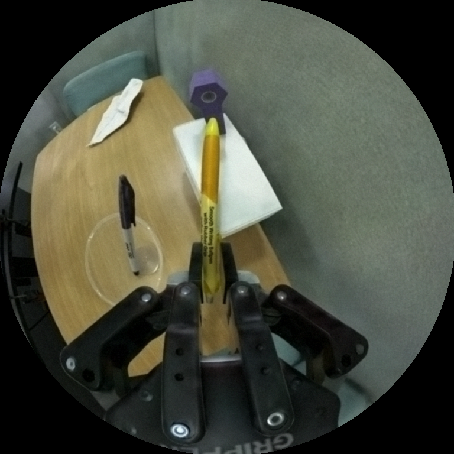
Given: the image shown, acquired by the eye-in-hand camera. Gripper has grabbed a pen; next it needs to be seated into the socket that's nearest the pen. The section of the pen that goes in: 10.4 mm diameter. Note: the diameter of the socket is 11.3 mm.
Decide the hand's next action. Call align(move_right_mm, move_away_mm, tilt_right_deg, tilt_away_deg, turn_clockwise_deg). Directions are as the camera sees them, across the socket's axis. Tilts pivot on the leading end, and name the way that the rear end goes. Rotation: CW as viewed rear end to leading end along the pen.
align(-0.1, 0.4, 11, -16, 0)
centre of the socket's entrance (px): x=208, y=97
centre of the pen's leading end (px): x=212, y=119
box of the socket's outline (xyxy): [202, 92, 215, 102]
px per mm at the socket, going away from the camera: 0.9
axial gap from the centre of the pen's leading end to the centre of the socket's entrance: 31.6 mm
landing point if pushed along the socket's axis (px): x=208, y=96
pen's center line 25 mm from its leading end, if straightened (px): x=217, y=143
